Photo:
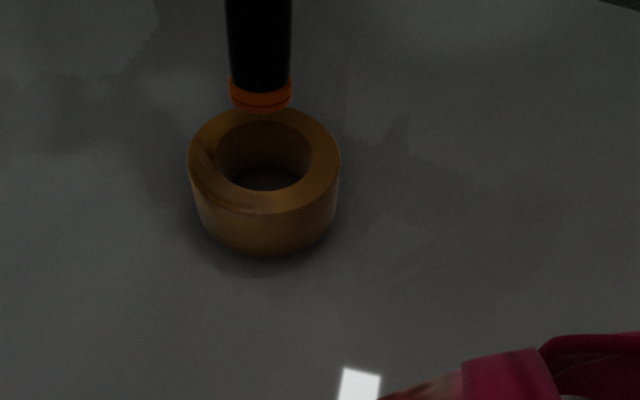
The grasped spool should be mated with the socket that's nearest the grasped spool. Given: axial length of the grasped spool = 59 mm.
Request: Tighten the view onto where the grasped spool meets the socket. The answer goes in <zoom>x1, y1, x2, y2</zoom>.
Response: <zoom>140, 0, 450, 310</zoom>
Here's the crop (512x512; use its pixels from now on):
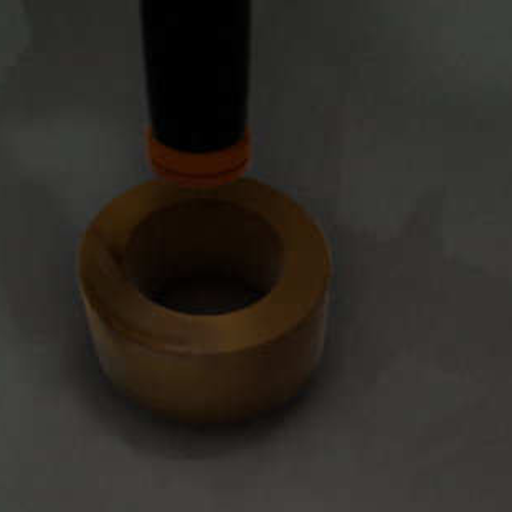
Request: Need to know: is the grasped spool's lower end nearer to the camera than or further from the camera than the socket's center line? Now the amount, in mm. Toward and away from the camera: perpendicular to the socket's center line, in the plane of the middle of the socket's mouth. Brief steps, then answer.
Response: Lower end at [199, 160], socket at [205, 253]
Gap along the axis ≈ 10.2 mm
Pushed straight in, it lands at [202, 204]
Its miss has a component of 49.5 px further from the camera
Scale that way ≈ 3.92 px/mm
Offset = 49.5 / 3.92 = 12.6 mm
=> 12.6 mm further
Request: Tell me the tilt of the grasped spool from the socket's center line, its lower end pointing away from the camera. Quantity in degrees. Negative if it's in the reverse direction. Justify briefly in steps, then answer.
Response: If it were straight, the grasped spool would be seen about 51° from end-on
It's seen about 57° from end-on
Its top leans 57 - 51 = 6° further from the camera, so its lower end points nearer to the camera
=> -6
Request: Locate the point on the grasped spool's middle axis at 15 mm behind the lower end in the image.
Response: [197, 79]
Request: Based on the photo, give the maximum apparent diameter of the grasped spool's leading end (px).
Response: 102
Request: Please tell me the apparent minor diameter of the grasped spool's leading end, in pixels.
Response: 56
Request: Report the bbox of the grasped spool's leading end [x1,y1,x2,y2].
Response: [148, 133, 250, 189]
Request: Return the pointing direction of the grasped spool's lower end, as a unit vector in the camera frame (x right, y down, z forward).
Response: [-0.06, 0.71, 0.70]
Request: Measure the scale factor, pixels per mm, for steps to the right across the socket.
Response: 5.8
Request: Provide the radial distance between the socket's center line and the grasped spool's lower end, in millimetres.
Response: 12.6
